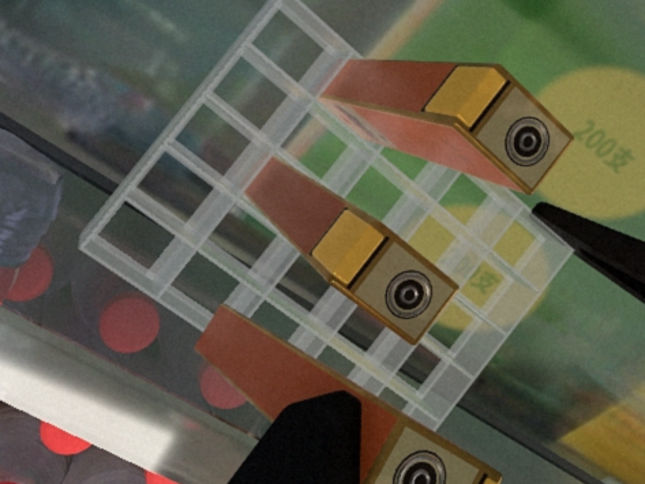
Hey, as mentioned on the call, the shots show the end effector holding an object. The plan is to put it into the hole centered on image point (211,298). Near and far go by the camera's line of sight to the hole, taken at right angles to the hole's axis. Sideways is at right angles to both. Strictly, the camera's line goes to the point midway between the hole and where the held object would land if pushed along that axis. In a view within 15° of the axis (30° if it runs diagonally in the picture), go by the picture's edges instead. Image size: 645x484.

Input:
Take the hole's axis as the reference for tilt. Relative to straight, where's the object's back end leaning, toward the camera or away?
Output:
It's leaning toward the camera.
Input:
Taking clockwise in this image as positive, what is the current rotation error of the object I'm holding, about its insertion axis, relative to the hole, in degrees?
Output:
-3°
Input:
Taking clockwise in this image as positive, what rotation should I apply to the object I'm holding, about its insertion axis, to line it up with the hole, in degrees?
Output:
+3°
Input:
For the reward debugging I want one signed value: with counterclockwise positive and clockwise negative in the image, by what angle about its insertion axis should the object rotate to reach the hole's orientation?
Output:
-3°
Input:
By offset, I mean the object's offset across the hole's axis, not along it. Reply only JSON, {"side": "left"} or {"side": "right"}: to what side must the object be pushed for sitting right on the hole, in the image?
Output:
{"side": "left"}
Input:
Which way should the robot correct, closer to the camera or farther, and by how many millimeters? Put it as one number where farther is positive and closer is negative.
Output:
-8.3 mm
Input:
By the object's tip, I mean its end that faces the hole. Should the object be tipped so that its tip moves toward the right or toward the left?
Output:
Its tip should move toward the right.
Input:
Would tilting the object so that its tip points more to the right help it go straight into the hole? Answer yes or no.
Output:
yes
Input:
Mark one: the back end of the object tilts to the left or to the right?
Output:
right
